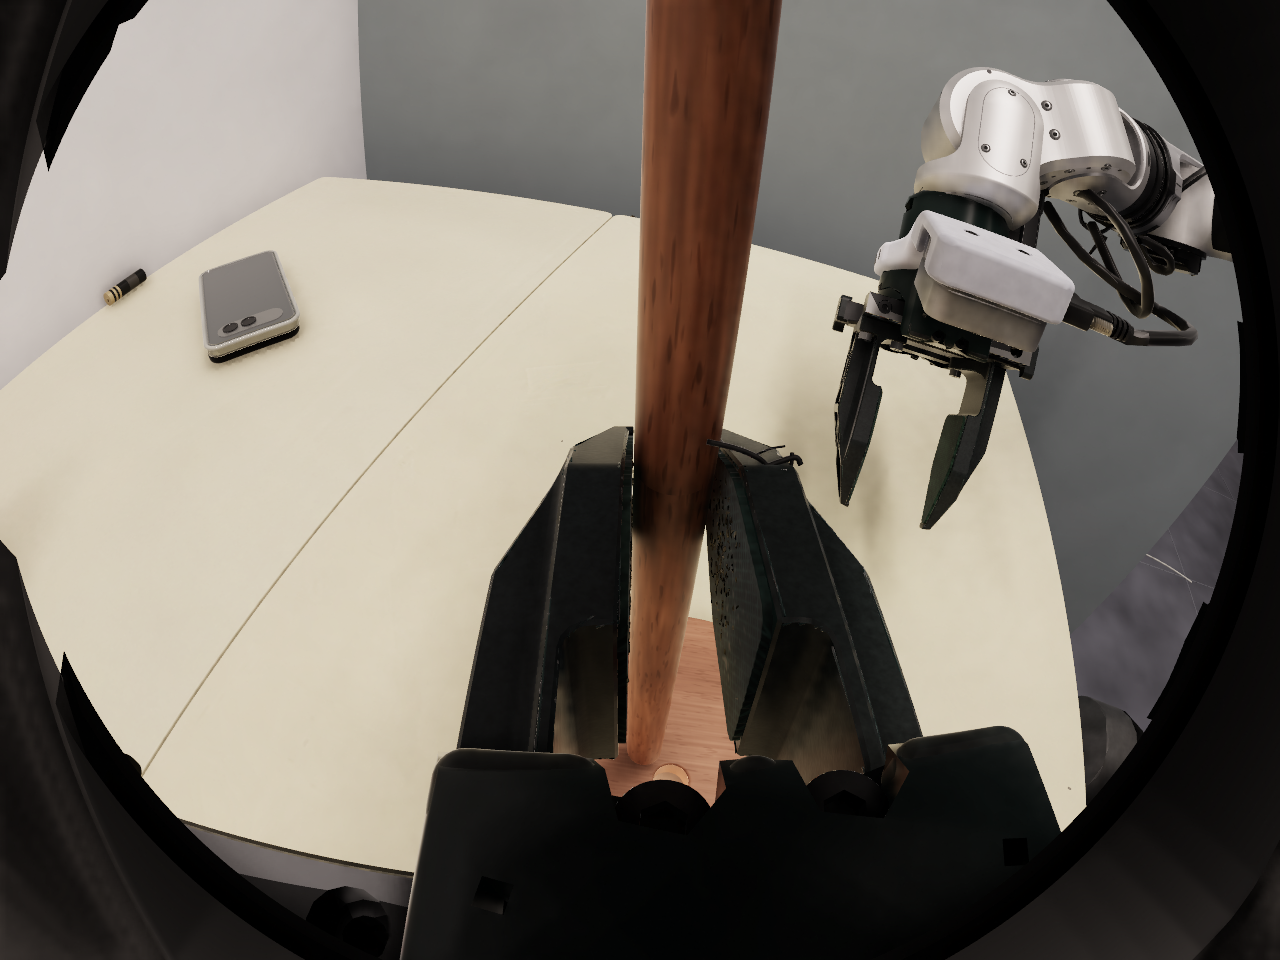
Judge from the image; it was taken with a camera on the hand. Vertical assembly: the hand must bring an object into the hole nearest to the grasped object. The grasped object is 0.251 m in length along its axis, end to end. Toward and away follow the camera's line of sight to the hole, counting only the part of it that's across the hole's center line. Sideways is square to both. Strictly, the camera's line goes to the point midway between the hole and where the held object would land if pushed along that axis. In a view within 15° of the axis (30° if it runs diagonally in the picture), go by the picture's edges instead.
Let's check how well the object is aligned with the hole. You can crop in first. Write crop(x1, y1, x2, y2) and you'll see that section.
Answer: crop(570, 650, 750, 830)
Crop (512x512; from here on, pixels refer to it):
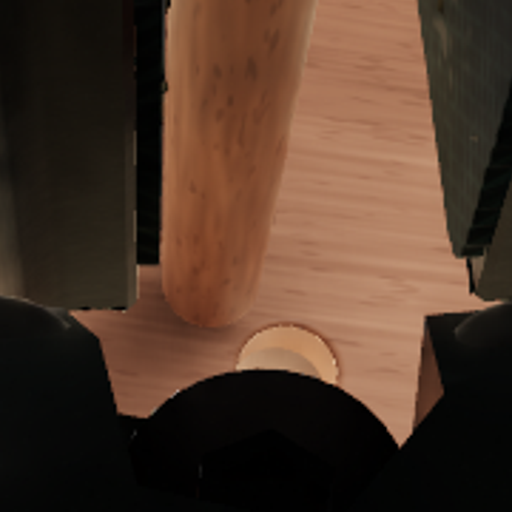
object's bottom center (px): [210, 282]
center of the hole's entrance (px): [288, 369]
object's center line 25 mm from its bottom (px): [217, 225]
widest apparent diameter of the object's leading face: 96 px
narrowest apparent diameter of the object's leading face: 90 px
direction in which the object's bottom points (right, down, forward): [-0.02, 0.64, 0.76]
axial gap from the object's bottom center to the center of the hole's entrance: 6.0 mm
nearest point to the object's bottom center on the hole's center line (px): [295, 355]
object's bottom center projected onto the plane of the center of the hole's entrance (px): [205, 298]
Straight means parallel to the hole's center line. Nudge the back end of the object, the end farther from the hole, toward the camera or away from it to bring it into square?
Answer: Away from it
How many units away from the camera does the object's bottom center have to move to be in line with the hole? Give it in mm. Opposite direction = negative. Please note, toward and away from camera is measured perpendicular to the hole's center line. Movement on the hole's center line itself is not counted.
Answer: -5.0
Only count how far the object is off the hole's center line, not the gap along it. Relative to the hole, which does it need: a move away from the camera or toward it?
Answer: toward
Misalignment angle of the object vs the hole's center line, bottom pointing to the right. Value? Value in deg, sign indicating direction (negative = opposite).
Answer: 2
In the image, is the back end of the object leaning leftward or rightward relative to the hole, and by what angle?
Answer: Leftward, 2°
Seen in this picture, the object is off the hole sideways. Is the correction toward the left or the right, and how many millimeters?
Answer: Toward the right, 13.2 mm
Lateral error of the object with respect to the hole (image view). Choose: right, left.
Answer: Left
